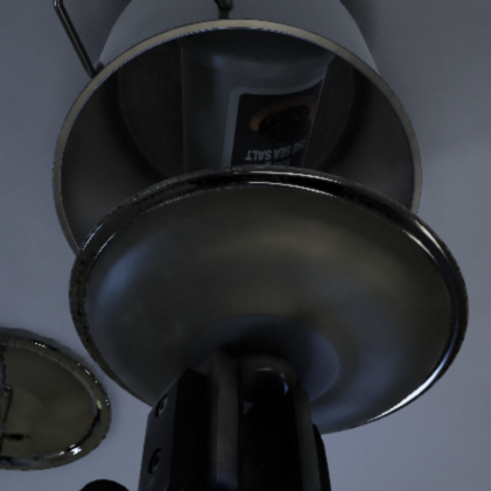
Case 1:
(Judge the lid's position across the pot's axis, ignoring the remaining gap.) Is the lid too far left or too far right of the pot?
right

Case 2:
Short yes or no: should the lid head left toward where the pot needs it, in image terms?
Yes

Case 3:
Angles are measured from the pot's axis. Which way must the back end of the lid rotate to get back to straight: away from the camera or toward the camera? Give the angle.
Toward the camera, 6°

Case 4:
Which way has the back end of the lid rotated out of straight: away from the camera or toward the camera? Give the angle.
Away from the camera, 6°

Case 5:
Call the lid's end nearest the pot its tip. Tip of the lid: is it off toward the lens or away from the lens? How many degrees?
Toward the lens, 6°

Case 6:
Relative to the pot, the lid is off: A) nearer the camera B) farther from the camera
B

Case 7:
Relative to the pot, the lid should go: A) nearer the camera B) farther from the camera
A

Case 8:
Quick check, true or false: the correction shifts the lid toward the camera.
True

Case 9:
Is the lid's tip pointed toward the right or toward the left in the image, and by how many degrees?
Toward the right, 5°
